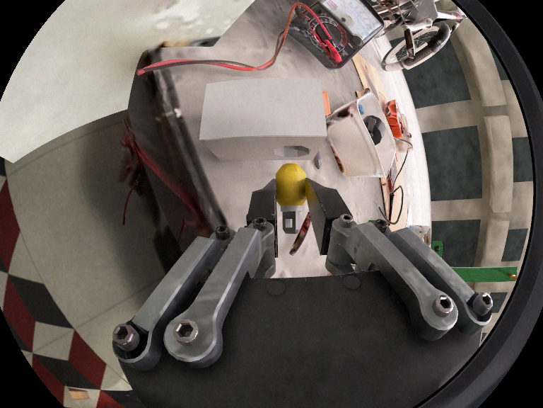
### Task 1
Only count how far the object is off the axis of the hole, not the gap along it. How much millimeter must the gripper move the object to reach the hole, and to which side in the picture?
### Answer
2 mm to the right
